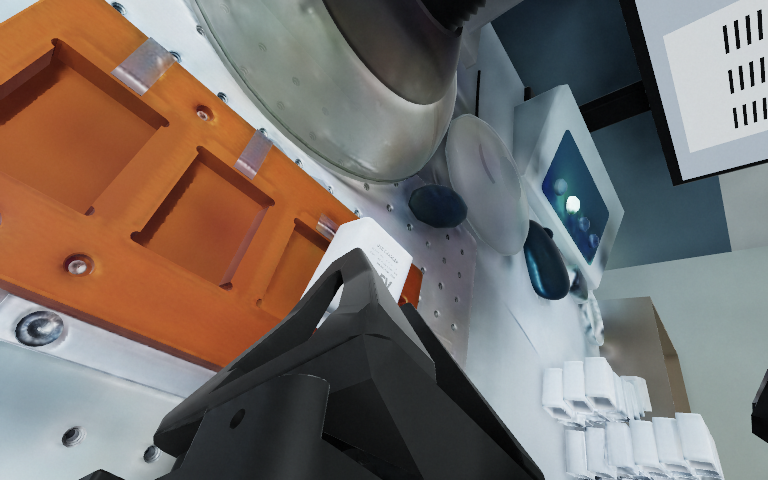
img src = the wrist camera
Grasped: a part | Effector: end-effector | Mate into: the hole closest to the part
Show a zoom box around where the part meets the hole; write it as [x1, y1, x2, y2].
[160, 160, 450, 450]
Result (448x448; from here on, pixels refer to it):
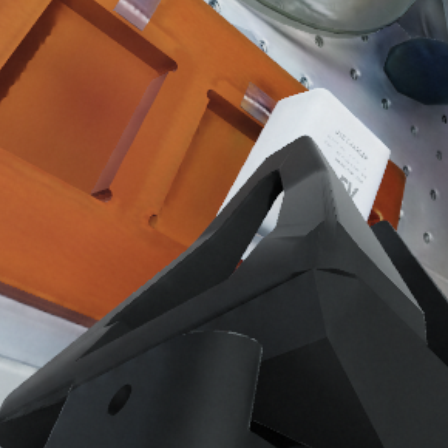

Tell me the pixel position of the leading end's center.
(282, 193)

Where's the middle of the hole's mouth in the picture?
(230, 182)

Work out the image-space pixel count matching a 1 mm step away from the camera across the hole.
2.6

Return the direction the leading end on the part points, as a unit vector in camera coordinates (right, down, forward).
[-0.69, 0.16, 0.70]

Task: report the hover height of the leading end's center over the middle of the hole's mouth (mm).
14.5

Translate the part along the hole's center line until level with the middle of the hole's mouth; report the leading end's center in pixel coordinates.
(251, 199)

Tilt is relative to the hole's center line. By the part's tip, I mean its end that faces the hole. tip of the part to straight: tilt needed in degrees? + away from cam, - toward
-6°

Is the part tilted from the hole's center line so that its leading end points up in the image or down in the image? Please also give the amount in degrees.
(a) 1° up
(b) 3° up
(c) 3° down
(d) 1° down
b

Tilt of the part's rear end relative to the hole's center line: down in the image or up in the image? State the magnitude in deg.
3° down

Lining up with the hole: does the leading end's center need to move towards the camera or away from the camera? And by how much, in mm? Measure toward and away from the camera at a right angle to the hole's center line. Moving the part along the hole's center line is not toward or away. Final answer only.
6.6 mm towards

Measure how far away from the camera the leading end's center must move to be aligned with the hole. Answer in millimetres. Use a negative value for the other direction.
-6.6

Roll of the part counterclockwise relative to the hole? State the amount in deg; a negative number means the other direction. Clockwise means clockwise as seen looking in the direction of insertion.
-4

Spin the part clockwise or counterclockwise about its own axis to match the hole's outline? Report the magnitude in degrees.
4° counterclockwise
